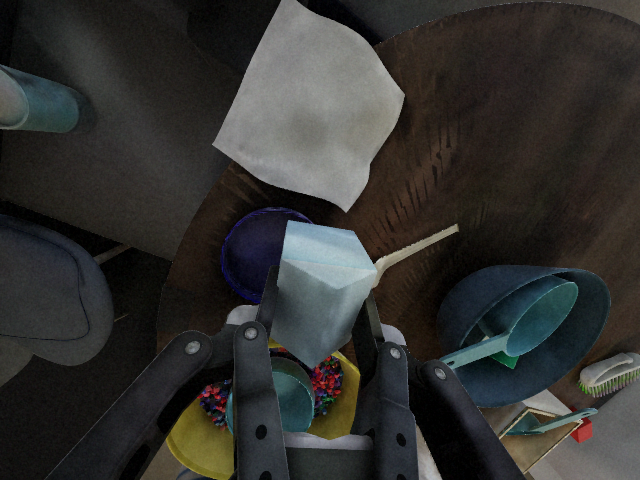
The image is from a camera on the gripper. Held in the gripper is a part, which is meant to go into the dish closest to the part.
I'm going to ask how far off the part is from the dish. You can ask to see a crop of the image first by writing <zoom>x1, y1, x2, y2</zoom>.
<zoom>200, 80, 510, 390</zoom>
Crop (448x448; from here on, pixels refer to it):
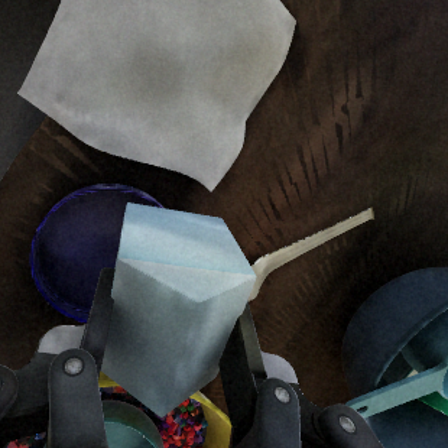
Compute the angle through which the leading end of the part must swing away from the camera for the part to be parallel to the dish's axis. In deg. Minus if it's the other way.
4
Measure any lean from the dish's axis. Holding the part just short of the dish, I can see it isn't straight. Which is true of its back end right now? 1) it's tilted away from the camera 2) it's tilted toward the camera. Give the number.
1
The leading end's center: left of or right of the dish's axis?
Right
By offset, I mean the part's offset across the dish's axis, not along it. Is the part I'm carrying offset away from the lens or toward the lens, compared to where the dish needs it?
It's offset toward the lens.
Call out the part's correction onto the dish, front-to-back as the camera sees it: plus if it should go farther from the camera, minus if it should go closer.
+14.4 mm
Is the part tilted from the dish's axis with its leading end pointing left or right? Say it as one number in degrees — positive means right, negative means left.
4
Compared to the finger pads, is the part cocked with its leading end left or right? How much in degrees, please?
2° left
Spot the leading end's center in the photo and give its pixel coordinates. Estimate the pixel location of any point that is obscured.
(164, 254)
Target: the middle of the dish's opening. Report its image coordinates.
(109, 262)
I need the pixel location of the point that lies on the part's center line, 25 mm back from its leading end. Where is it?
(169, 282)
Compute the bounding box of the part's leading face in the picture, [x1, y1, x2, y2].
[111, 200, 222, 299]
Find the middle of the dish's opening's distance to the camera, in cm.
19.8 cm
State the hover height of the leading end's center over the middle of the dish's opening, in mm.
29.9
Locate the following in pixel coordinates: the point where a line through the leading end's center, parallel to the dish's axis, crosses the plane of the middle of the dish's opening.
(157, 233)
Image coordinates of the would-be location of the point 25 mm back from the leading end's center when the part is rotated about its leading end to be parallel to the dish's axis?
(173, 277)
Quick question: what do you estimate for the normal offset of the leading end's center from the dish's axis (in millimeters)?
34.1
